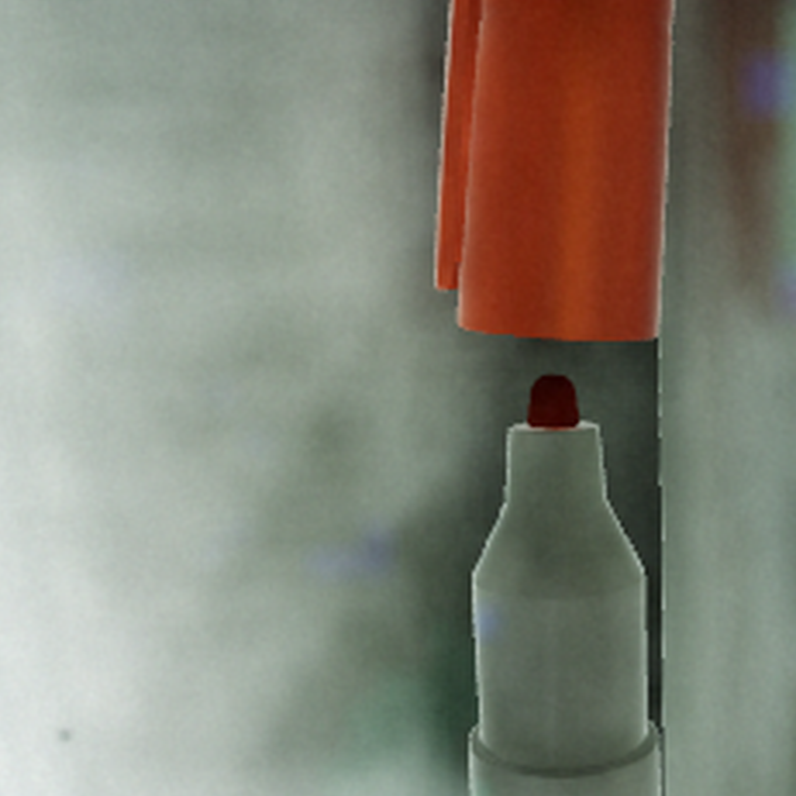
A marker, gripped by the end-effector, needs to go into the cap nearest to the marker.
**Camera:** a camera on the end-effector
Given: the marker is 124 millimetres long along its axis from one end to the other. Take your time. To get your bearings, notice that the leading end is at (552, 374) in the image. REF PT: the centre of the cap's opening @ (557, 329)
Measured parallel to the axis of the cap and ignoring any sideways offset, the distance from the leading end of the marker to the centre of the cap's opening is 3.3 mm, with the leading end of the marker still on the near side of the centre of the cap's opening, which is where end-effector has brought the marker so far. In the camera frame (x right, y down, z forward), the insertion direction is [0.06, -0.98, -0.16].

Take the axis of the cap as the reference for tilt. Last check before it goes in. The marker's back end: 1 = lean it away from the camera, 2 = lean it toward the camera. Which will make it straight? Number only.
1

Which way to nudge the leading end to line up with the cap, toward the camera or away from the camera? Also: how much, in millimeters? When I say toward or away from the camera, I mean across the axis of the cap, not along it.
Can't tell exactly from this view: probably between 5.0 mm toward and 9.0 mm away. A closer look or another angle would help.

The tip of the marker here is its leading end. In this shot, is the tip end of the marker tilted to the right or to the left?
It's tilted to the left.

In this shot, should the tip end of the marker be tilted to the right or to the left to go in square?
It should be tilted to the right.

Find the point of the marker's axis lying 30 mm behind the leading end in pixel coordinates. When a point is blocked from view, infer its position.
(563, 734)

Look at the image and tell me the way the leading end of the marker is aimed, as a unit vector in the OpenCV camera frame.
[-0.02, -0.99, -0.11]

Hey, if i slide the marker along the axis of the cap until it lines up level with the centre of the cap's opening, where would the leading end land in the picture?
(554, 331)

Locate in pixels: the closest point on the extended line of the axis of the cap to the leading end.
(555, 371)
